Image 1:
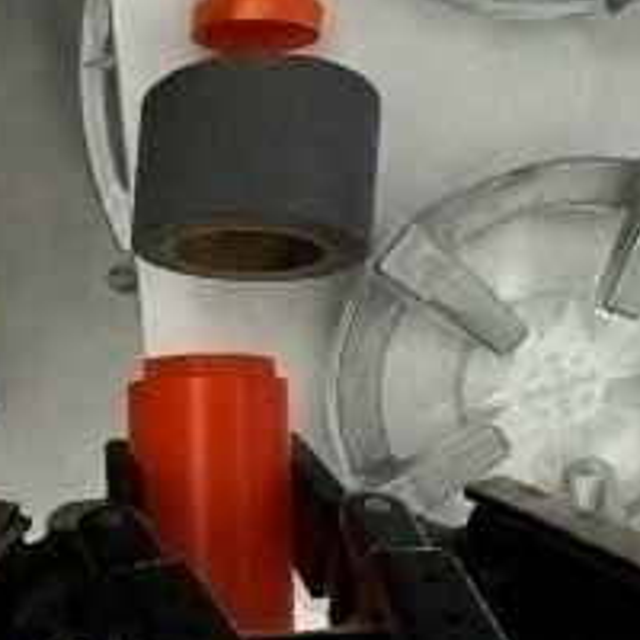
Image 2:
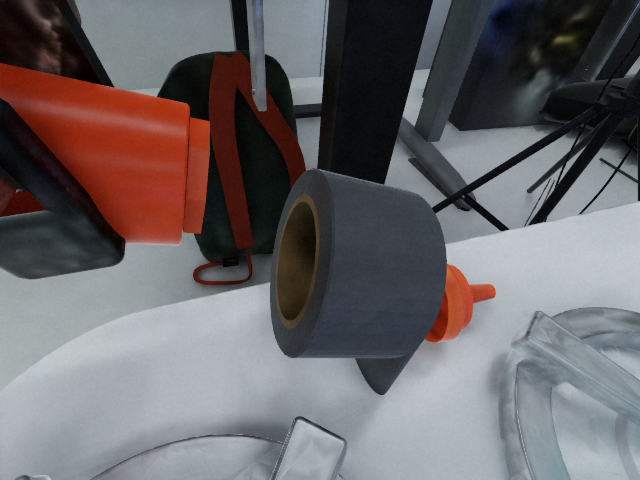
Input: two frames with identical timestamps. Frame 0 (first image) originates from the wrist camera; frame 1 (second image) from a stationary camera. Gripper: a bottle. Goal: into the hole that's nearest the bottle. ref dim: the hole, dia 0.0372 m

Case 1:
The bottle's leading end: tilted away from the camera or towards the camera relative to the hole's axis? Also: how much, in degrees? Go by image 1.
1.3 deg towards
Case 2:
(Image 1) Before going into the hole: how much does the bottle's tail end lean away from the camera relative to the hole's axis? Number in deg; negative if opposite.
+1.3
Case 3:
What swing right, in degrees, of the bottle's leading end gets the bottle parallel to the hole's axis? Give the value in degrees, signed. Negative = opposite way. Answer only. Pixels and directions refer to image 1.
+4.5
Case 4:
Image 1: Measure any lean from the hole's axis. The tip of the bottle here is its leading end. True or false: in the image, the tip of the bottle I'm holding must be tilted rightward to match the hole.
True
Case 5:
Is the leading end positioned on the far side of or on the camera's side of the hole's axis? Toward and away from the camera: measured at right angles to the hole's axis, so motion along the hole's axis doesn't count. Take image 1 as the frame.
Camera's side
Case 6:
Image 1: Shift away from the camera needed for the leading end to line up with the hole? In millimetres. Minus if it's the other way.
+17.9
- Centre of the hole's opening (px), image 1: (247, 253)
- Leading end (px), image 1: (206, 361)
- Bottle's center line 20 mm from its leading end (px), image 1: (207, 451)
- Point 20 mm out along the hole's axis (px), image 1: (241, 334)
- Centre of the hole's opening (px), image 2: (293, 259)
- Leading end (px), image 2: (203, 179)
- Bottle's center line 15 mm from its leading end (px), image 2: (138, 170)
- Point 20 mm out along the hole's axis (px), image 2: (228, 251)
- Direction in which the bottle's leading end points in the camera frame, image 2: [0.91, 0.07, 0.41]
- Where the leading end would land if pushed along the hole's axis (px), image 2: (308, 200)
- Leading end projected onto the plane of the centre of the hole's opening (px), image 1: (216, 230)
